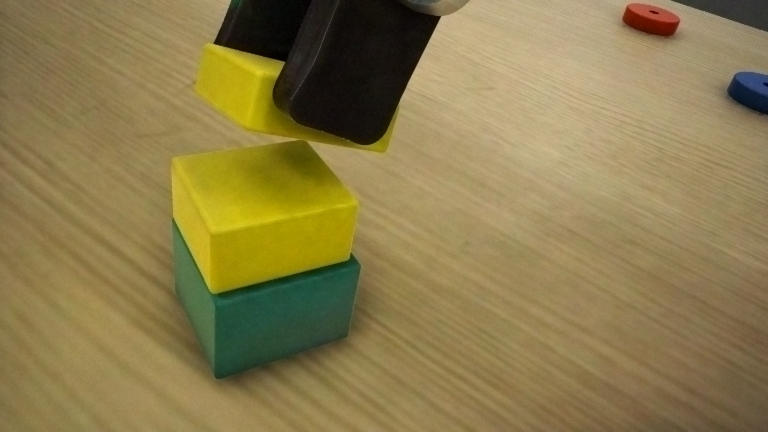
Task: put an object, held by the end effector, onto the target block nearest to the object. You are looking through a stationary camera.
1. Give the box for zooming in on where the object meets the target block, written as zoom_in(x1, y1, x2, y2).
zoom_in(100, 0, 530, 430)
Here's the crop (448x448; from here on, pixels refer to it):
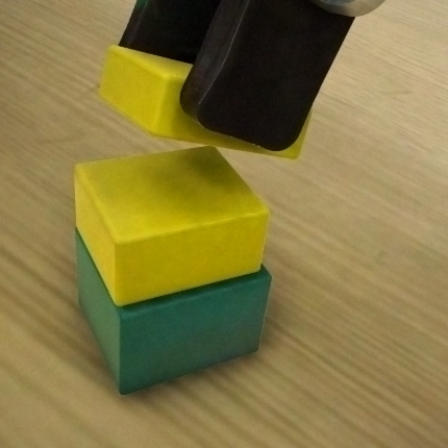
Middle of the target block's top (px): (171,185)
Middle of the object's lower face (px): (197,129)
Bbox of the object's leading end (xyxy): [95, 97, 299, 161]
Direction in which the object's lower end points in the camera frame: [-0.29, 0.92, 0.26]
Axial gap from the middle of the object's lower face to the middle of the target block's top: 12.2 mm
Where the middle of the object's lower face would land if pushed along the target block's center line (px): (193,181)
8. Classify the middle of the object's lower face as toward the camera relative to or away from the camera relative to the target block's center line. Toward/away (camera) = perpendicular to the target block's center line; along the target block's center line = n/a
Away
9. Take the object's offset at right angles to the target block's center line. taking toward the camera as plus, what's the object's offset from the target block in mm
-2.4 mm
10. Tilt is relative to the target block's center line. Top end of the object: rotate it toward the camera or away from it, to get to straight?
Toward
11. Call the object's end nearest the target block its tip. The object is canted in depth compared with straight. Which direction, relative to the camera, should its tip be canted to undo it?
Away from the camera
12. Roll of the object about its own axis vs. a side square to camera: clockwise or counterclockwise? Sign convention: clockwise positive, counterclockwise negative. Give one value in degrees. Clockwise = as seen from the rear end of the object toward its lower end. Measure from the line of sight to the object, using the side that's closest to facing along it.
-29
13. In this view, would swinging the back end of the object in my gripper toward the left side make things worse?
No
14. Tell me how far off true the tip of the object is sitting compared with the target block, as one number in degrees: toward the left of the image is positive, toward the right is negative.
10°
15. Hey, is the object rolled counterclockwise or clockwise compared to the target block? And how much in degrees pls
0°
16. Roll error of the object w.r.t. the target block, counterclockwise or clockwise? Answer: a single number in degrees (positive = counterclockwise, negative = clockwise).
0
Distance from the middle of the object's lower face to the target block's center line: 5.0 mm
